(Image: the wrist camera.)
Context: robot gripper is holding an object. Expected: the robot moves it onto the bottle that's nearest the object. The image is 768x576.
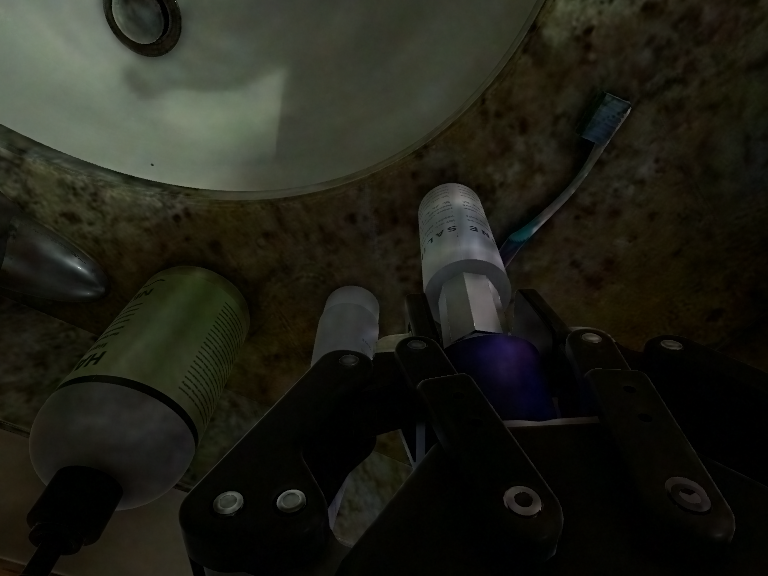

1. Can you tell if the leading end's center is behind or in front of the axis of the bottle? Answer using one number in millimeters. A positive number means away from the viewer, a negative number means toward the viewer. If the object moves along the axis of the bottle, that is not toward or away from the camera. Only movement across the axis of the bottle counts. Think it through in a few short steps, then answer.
Leading end at [483, 365], bottle at [480, 356]
Gap along the axis ≈ 6.6 mm
Pushed straight on, it lands at [480, 351]
Its miss has a component of 5.0 px toward the viewer
Scale that way ≈ 2.23 px/mm
Offset = 5.0 / 2.23 = 2.2 mm
Answer: -2.2

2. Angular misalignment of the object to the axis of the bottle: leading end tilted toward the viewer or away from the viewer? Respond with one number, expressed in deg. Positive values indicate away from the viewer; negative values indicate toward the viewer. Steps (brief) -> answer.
Leading end at [483, 365]
10 mm back along its center line: [489, 393]
If it were straight, that would be at [488, 388]
The difference has a component of 6.1 px away from the viewer
At about 2.31 px/mm, that's 6.1 / 2.31 = 2.6 mm
Its rear end leans asin(2.6 / 10) = 15° that way, so its leading end points toward the viewer
Answer: -15

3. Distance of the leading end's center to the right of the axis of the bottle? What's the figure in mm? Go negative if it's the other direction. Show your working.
Leading end at [483, 365], bottle at [480, 356]
Gap along the axis ≈ 6.6 mm
Pushed straight on, it lands at [480, 351]
Its miss has a component of 1.2 px to the right
Scale that way ≈ 3.01 px/mm
Offset = 1.2 / 3.01 = 0.4 mm
Answer: 0.4

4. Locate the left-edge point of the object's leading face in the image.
[430, 374]

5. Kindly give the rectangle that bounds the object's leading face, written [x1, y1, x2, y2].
[429, 333, 539, 392]

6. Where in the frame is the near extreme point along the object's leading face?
[477, 334]
